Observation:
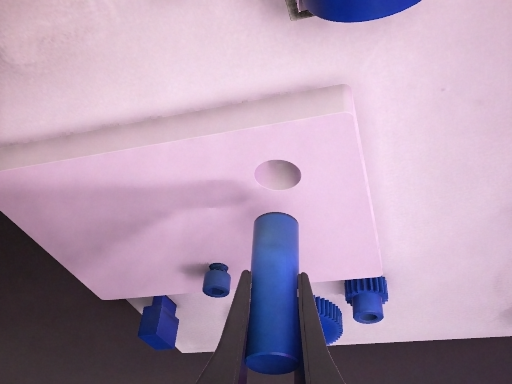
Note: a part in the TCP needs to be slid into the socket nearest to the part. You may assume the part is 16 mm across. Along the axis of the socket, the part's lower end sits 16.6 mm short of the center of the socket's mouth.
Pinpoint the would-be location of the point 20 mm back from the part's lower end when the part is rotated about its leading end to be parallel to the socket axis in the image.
(274, 275)

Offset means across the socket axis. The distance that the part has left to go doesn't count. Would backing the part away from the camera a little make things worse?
Yes

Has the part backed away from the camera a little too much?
Yes

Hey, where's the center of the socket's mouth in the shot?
(277, 175)

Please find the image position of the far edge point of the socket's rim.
(277, 190)

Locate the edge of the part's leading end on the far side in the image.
(275, 238)

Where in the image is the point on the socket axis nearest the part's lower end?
(276, 212)

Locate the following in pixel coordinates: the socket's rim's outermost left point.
(254, 174)

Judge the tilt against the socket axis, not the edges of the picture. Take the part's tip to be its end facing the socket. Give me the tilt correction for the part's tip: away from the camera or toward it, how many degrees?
Toward the camera, 2°

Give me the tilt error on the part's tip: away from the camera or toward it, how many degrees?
Away from the camera, 2°

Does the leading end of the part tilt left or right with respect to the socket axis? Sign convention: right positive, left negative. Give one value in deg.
-1

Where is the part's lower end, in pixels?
(276, 224)

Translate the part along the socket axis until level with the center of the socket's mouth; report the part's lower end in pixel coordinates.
(277, 188)
